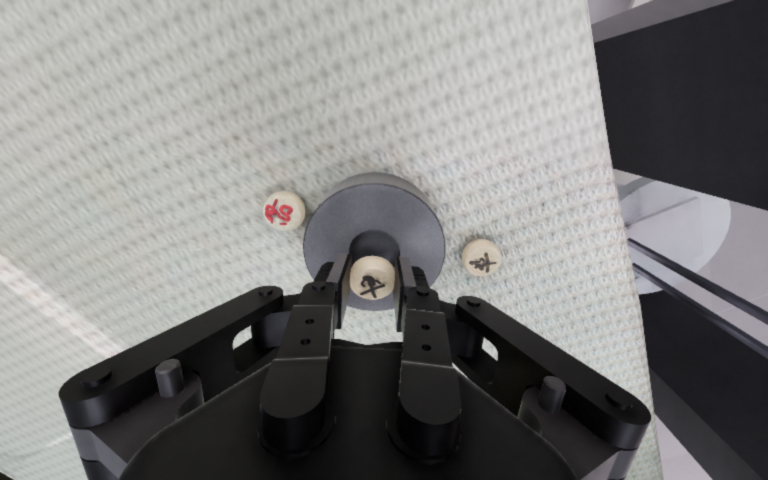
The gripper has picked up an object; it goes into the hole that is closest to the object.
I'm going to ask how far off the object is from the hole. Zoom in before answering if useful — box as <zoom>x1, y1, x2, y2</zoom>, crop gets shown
<zoom>320, 210, 430, 320</zoom>
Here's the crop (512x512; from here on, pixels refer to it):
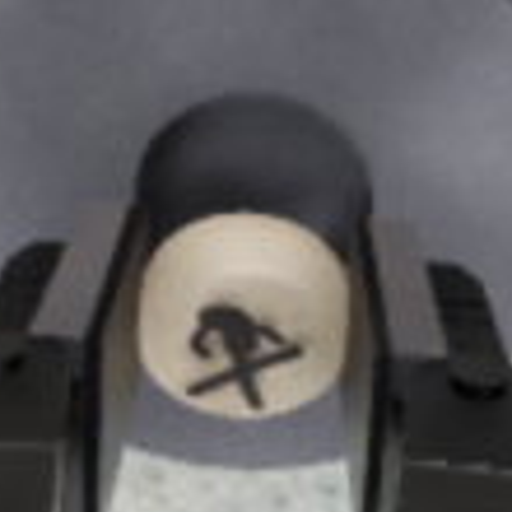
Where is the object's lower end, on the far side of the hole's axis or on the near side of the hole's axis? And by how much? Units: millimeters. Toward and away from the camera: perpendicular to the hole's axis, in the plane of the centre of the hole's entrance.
far side, 5 mm
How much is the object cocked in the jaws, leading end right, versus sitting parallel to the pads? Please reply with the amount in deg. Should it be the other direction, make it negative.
0
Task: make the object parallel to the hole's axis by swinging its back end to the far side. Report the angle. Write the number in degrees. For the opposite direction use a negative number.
-12
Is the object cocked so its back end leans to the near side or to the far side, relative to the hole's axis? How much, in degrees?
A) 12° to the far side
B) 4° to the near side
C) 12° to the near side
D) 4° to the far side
A
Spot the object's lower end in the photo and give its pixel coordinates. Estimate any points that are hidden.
(246, 285)
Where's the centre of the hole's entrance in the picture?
(252, 203)
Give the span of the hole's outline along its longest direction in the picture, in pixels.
239 px
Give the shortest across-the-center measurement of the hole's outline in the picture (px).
212 px
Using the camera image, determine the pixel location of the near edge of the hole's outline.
(260, 93)
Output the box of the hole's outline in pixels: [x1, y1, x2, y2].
[133, 92, 372, 306]
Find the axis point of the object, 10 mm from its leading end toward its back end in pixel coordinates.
(242, 345)
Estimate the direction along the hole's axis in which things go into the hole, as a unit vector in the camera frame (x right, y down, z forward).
[0.00, -0.41, 0.91]
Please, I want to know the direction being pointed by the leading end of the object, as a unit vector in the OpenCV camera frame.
[0.01, -0.60, 0.80]
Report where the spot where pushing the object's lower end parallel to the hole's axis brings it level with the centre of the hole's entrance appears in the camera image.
(249, 235)
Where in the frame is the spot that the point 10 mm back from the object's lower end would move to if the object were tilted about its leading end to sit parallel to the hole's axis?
(242, 330)
